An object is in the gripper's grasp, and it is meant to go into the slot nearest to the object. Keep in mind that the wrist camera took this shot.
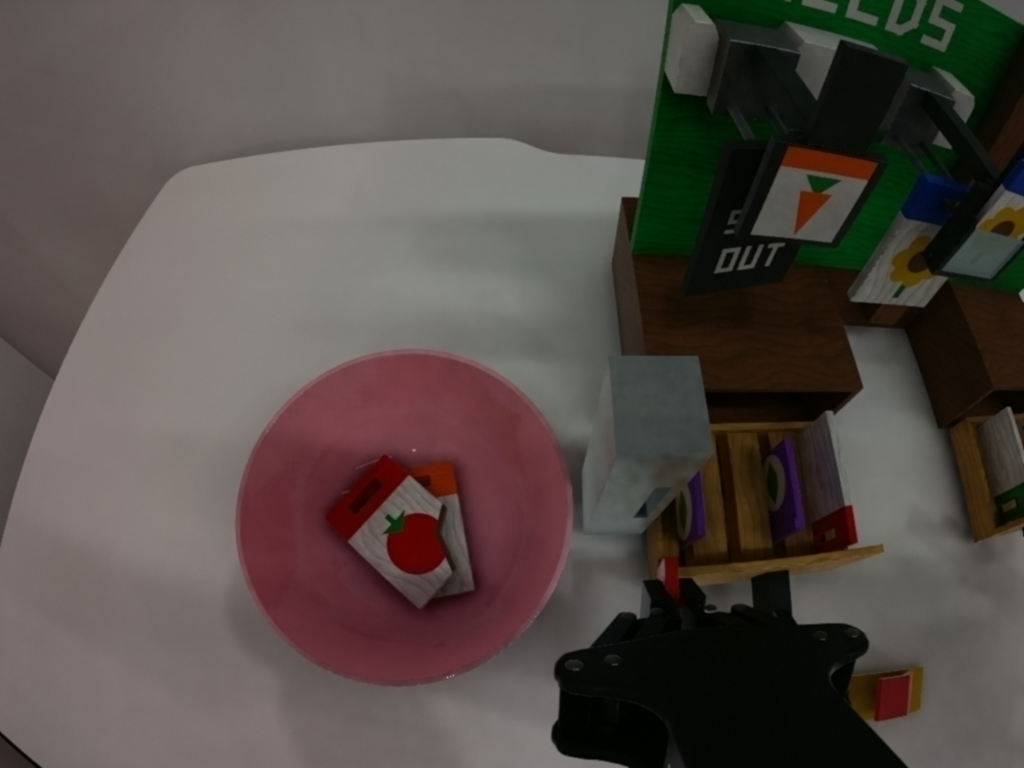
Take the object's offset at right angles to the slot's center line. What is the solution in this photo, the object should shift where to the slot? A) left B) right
A
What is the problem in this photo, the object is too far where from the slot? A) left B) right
B
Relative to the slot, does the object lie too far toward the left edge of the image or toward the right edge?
It lies too far toward the right edge.
